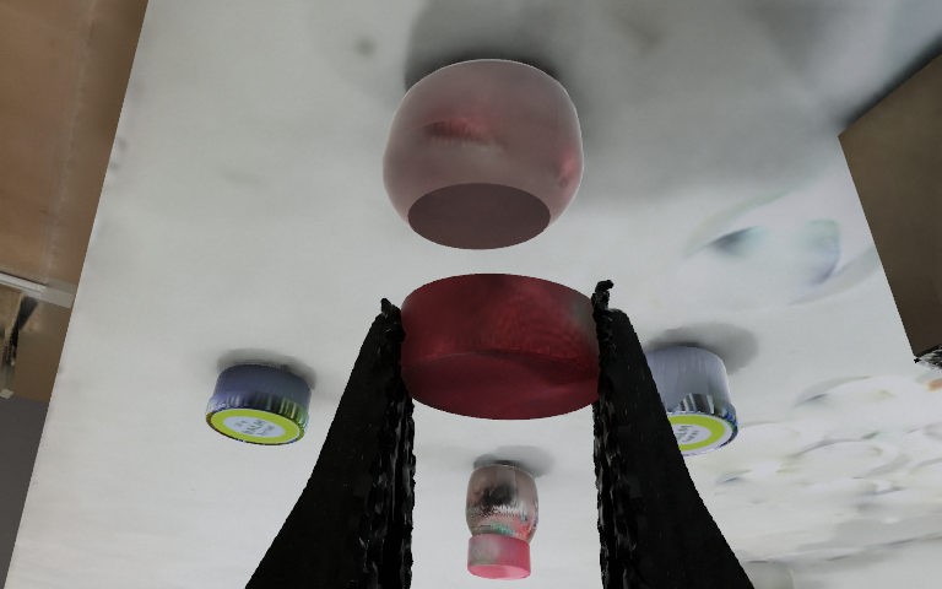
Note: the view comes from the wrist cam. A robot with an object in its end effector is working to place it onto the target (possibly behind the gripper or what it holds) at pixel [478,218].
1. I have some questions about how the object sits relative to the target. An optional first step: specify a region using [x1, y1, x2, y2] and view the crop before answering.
[300, 150, 670, 520]
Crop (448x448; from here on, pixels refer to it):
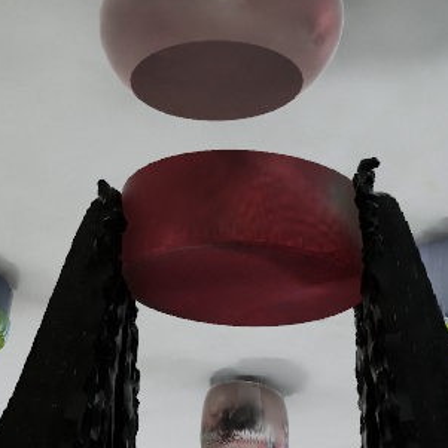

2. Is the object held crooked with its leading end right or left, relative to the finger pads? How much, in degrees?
right, 1°

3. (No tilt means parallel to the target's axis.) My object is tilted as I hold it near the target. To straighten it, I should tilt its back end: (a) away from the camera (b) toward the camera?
b

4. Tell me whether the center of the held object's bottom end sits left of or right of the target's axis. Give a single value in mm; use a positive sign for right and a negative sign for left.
5

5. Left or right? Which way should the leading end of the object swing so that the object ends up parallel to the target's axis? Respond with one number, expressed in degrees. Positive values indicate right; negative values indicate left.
0

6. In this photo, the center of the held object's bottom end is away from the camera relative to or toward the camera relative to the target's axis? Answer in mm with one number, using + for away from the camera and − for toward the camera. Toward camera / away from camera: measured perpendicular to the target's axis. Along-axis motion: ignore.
-2
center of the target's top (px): [216, 83]
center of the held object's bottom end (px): [242, 202]
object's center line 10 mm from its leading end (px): [240, 266]
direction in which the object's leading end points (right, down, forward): [0.05, -0.87, 0.49]

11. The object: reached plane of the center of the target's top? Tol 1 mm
no
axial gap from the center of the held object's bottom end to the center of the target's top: 24 mm
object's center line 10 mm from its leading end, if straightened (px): [241, 264]
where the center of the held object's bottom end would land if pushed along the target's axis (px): [245, 74]
